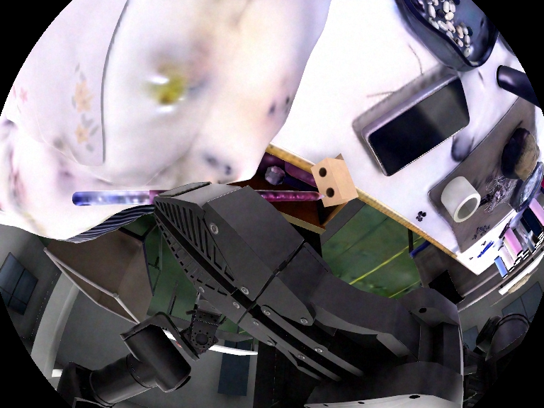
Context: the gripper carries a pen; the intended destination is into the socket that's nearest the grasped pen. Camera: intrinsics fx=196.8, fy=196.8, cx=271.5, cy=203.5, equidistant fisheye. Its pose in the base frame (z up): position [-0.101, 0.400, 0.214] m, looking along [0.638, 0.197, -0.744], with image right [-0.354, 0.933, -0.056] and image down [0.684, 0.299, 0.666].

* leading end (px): (325, 196)
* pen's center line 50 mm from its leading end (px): (286, 195)
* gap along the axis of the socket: 4.9 mm
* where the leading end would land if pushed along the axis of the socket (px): (328, 195)
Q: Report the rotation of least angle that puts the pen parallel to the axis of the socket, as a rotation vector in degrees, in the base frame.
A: [-6, 0, -1]
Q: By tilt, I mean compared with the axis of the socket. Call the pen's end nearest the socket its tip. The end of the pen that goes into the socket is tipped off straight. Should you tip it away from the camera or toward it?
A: away
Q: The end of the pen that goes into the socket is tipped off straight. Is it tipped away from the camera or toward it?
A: toward
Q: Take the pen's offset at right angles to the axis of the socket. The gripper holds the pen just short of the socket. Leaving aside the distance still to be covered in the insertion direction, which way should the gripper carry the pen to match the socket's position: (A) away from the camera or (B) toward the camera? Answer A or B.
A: B
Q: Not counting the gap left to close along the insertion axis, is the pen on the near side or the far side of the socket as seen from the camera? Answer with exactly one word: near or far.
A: far
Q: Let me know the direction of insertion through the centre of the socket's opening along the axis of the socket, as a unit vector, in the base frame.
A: [0.07, 0.82, -0.58]
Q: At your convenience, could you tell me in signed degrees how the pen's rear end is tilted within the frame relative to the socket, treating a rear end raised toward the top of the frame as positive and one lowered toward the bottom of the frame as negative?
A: +4.2°
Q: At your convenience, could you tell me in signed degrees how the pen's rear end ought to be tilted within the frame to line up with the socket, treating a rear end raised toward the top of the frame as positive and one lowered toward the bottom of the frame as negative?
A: -4.2°
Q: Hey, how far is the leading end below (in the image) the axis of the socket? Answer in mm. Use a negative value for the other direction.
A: 3.1
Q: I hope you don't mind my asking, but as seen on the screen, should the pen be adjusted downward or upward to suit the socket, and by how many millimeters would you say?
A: Upward, 3.1 mm
